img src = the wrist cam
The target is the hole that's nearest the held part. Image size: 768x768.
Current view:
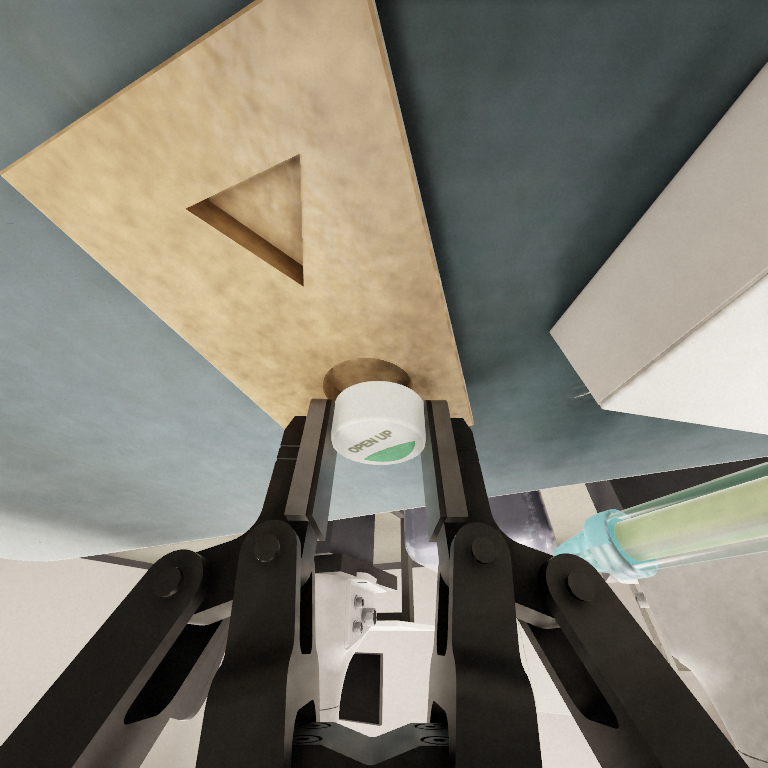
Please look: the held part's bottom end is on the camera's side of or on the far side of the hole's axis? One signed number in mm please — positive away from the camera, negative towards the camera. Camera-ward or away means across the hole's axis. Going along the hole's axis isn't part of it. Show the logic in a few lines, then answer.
Leading end at (379, 409), hole at (368, 390)
Gap along the axis ≈ 8.8 mm
Pushed straight in, it lands at (380, 389)
Its miss has a component of 1.1 px towards the camera
Scale that way ≈ 1.74 px/mm
Offset = 1.1 / 1.74 = 0.6 mm
So: -0.6
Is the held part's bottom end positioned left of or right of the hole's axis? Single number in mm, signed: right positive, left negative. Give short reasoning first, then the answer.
Leading end at (379, 409), hole at (368, 390)
Gap along the axis ≈ 8.8 mm
Pushed straight in, it lands at (380, 389)
Its miss has a component of 12.0 px right
Scale that way ≈ 2.73 px/mm
Offset = 12.0 / 2.73 = 4.4 mm
So: 4.4
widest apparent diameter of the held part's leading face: 90 px
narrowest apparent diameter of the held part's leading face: 52 px
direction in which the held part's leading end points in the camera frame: [0.02, -0.77, 0.64]
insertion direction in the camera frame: [0.02, -0.76, 0.65]
